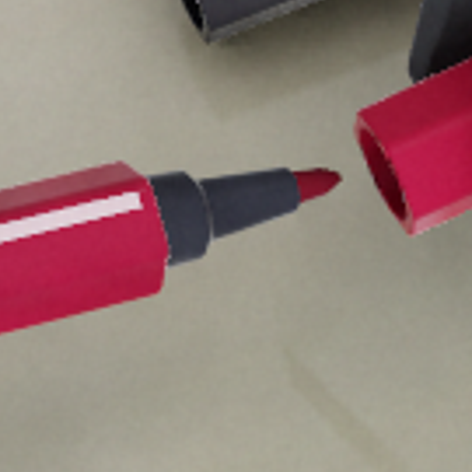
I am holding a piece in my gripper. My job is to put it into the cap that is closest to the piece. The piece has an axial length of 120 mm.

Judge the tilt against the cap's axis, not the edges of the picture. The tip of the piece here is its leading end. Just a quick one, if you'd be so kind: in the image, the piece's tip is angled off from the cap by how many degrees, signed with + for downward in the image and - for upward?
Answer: +9.9°
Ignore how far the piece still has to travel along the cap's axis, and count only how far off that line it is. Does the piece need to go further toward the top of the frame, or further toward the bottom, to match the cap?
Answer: Further toward the bottom
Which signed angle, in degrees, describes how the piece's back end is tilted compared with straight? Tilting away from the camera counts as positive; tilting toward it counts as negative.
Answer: -12.3°
